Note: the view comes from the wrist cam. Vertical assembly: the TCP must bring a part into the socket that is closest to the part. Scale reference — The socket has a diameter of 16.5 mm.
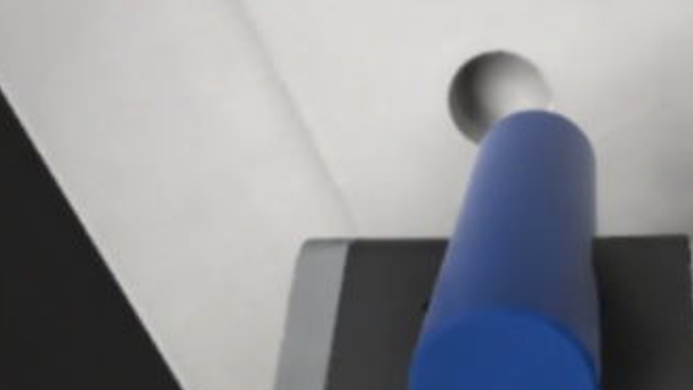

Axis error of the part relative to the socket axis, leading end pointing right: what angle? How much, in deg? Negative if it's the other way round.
0
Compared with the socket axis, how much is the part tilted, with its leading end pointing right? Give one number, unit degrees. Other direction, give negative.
0
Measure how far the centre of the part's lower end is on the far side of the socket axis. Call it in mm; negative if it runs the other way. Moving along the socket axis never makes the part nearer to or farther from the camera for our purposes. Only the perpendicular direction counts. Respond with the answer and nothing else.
-2.7
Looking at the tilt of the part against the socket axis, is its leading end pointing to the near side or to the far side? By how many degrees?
0°
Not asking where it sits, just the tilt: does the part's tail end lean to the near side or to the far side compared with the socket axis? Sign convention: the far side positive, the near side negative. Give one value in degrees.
0
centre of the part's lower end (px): [536, 165]
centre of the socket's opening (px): [500, 101]
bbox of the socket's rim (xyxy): [448, 51, 551, 150]
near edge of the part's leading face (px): [548, 110]
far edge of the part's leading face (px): [524, 218]
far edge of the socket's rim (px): [490, 149]
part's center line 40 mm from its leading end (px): [512, 332]
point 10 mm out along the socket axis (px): [494, 122]
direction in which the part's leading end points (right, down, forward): [0.03, -0.31, 0.95]
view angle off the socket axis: 19°
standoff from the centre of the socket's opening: 30.2 mm
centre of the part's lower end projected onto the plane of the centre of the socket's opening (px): [545, 95]
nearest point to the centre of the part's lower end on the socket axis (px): [479, 173]
